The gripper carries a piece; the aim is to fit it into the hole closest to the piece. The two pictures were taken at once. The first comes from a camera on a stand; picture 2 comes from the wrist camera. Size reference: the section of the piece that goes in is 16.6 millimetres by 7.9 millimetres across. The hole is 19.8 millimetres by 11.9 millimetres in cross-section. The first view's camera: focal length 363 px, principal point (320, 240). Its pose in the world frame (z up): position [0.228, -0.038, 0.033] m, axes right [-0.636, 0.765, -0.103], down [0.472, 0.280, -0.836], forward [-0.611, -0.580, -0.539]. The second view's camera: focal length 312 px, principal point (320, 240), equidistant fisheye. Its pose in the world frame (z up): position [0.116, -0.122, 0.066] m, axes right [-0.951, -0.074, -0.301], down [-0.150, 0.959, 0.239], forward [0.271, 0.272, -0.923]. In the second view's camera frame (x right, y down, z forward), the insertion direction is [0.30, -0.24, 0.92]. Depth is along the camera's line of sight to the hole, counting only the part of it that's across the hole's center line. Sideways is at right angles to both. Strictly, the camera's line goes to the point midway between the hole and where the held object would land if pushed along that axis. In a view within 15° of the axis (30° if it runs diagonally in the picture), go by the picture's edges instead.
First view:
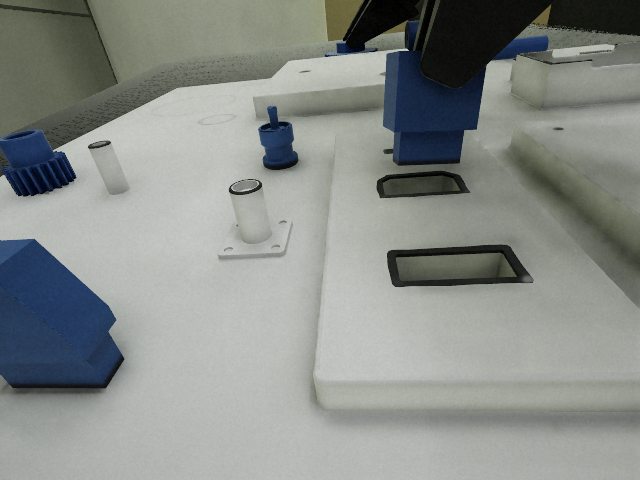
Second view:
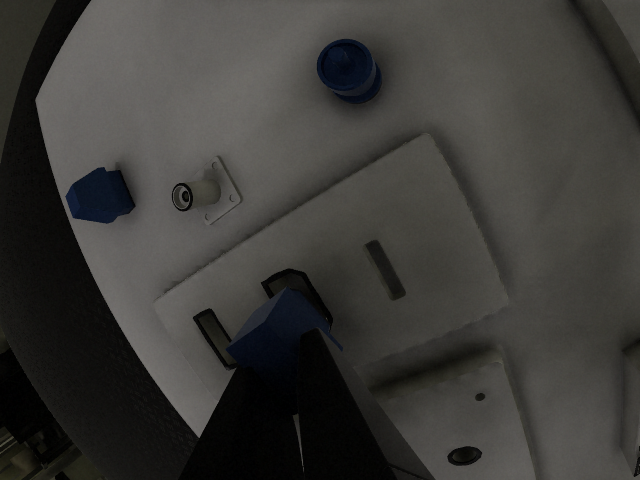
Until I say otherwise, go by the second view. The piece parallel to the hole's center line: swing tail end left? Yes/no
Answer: Yes
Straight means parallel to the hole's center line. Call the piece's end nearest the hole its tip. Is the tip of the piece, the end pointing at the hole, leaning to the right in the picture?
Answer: No
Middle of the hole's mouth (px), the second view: (298, 306)
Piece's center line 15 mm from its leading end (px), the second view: (292, 343)
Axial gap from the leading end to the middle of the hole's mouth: 5.0 mm
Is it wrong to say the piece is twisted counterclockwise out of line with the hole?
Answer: No
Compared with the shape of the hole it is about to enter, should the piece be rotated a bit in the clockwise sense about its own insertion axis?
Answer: Yes
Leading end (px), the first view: (424, 161)
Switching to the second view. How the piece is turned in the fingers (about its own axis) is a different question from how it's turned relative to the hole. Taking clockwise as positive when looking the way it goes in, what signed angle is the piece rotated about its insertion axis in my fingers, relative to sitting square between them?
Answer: -9.2°
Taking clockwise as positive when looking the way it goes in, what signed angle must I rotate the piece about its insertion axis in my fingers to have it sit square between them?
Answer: 9.2°
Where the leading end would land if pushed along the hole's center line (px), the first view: (423, 178)
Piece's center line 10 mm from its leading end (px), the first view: (427, 123)
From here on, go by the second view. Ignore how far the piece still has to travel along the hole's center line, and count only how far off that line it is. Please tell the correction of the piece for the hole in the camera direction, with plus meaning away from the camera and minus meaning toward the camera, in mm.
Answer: +2.4 mm
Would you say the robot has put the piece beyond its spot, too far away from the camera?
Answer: No
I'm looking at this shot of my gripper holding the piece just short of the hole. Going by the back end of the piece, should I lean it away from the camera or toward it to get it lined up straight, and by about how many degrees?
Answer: Away from the camera, 6.1°
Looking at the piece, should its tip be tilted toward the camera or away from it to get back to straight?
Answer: toward
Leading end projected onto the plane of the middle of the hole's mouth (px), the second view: (310, 306)
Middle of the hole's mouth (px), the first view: (419, 183)
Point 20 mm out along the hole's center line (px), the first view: (423, 108)
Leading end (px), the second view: (304, 314)
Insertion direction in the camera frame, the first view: [0.10, 0.84, 0.54]
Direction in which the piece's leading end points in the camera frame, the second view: [0.14, -0.23, 0.96]
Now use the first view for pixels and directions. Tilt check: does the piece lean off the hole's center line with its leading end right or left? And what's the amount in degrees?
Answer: 2.5° left
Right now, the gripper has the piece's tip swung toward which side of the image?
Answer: Left
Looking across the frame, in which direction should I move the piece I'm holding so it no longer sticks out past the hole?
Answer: To the left.
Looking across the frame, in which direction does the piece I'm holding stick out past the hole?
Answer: To the right.
